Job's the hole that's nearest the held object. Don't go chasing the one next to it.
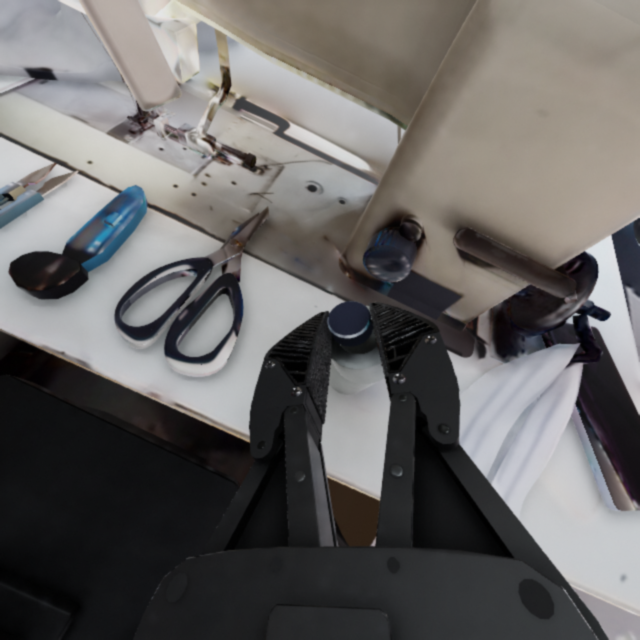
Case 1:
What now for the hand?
Shift the held object 3 mm right and 2 mm towards the camera. Then push it straight in.
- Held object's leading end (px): (351, 328)
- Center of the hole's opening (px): (359, 335)
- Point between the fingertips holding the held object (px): (349, 312)
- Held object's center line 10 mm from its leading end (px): (349, 320)
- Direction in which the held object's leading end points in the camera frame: [0.25, 0.51, 0.82]
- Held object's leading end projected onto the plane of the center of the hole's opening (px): (353, 333)
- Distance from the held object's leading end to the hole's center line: 4 mm
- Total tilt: 1.1°
